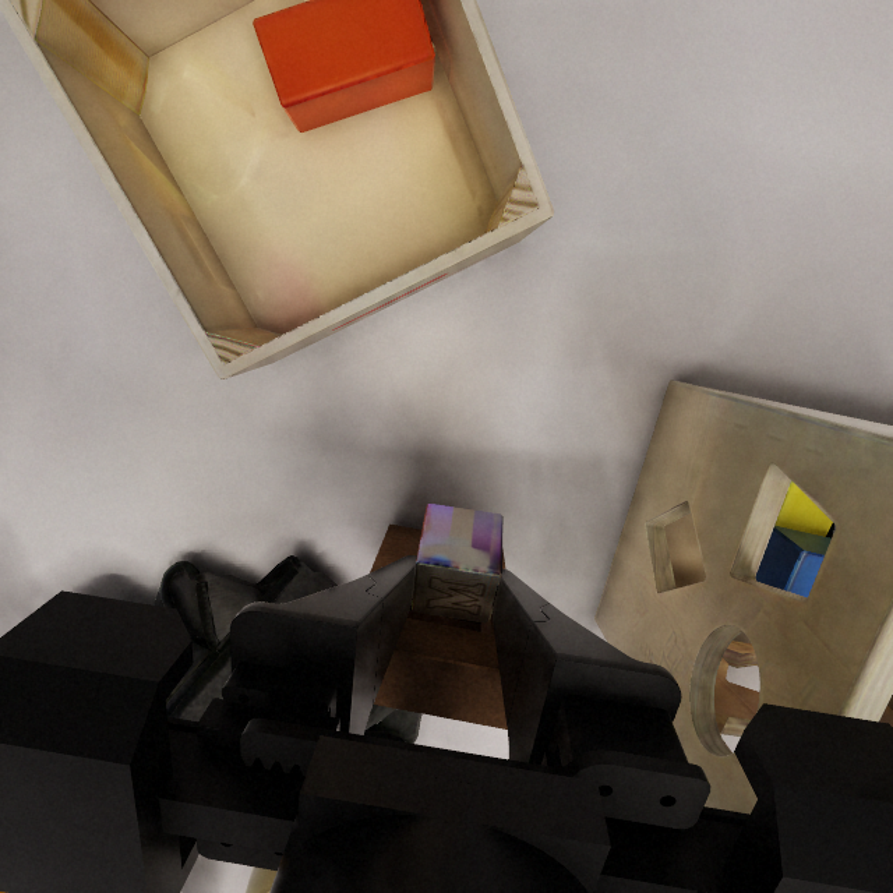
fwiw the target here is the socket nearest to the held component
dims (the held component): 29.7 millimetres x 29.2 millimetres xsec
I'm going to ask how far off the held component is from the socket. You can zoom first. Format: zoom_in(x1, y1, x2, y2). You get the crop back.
zoom_in(340, 480, 540, 680)
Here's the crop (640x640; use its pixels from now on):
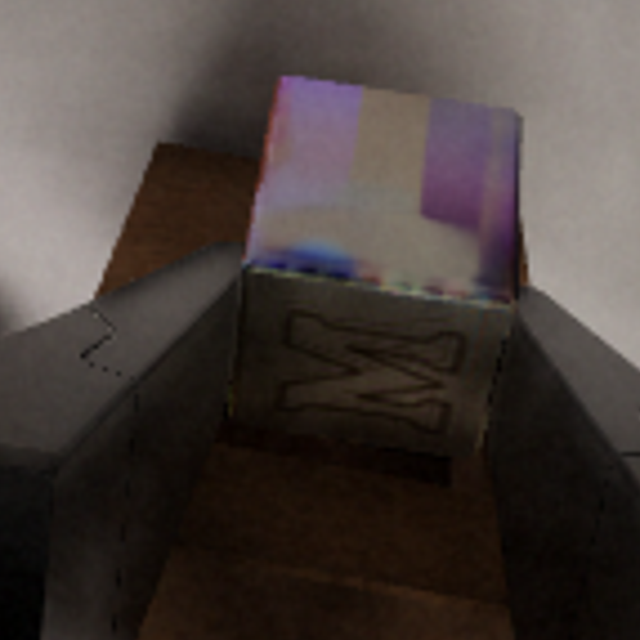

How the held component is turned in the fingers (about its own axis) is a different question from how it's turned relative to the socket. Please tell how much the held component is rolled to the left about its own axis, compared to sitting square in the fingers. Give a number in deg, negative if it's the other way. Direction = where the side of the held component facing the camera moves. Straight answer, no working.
-1

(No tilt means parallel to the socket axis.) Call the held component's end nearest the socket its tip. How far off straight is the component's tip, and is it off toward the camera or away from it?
25°, away from the camera

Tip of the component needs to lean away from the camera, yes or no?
No

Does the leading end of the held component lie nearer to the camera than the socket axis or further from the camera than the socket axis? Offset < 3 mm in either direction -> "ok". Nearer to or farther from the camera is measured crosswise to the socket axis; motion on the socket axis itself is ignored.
ok

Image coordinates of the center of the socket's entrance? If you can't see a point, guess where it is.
(350, 390)

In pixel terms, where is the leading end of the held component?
(362, 340)

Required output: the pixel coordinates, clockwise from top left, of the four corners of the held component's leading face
(261, 230), (484, 263), (477, 464), (226, 426)

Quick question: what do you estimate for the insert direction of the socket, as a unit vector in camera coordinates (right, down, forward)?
[-0.18, 0.95, 0.25]

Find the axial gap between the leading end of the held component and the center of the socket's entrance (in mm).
7.2 mm

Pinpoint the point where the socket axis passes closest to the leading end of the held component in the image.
(361, 340)

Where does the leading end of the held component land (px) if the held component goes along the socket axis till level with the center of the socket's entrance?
(352, 391)

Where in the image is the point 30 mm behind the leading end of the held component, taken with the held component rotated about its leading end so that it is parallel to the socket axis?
(409, 118)
